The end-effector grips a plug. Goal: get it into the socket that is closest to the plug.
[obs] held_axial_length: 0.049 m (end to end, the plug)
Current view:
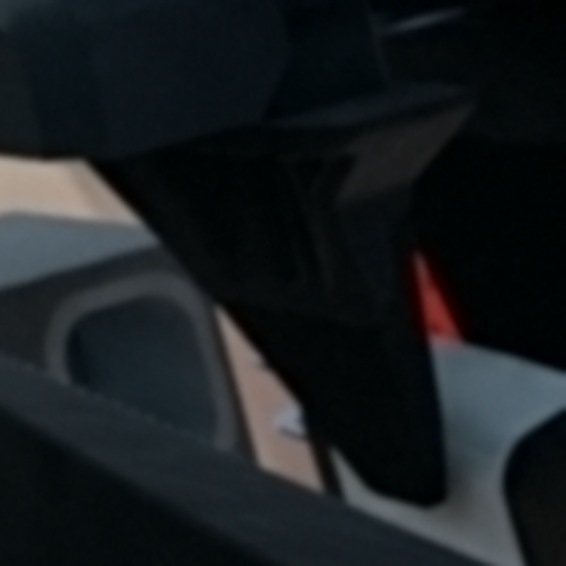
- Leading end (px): (270, 385)
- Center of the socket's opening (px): (141, 386)
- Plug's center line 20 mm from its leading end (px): (388, 428)
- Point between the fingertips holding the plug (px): (474, 474)
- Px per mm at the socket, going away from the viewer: 4.4
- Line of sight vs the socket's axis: 46.2°
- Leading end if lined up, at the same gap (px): (279, 416)
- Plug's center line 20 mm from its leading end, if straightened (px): (383, 408)
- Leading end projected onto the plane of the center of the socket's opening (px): (133, 357)

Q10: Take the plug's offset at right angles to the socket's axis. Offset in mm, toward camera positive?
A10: 2 mm

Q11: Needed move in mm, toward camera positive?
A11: -2 mm

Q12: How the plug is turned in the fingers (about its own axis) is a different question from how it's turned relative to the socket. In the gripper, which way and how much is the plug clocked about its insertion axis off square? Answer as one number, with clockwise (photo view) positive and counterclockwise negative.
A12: -12.5°

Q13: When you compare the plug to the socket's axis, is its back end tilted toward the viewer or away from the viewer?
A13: Away
